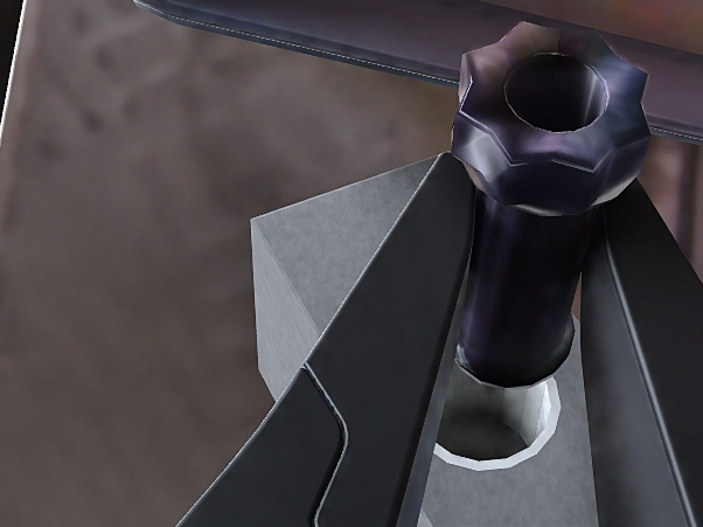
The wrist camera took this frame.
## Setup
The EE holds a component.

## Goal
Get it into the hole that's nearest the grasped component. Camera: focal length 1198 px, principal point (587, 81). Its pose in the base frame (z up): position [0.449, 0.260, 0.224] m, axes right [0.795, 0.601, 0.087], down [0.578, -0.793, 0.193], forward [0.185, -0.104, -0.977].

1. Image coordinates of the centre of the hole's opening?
(483, 400)
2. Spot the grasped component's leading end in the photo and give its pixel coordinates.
(508, 333)
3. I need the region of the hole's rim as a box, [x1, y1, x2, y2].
[415, 344, 551, 461]
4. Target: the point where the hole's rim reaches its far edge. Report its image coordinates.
(492, 344)
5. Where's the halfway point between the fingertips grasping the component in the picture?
(545, 178)
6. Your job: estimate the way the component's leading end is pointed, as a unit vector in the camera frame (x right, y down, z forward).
[-0.15, 0.66, 0.74]
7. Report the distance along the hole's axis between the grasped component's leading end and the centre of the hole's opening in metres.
0.018 m
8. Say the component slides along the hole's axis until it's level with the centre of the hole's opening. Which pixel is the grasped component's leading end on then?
(494, 417)
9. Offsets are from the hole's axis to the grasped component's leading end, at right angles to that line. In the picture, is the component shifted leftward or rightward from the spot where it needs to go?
It's shifted rightward.
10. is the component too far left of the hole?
no
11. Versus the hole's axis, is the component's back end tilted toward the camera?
yes
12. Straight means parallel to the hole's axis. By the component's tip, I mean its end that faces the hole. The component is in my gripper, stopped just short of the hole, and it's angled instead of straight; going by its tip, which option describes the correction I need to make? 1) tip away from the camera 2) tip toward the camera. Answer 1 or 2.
2
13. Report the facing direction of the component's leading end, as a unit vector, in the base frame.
[0.40, -0.69, -0.61]
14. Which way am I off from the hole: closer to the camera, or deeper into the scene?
Closer to the camera.
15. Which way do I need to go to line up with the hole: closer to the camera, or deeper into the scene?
Deeper into the scene.
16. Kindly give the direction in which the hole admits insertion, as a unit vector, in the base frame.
[0.44, -0.75, -0.50]
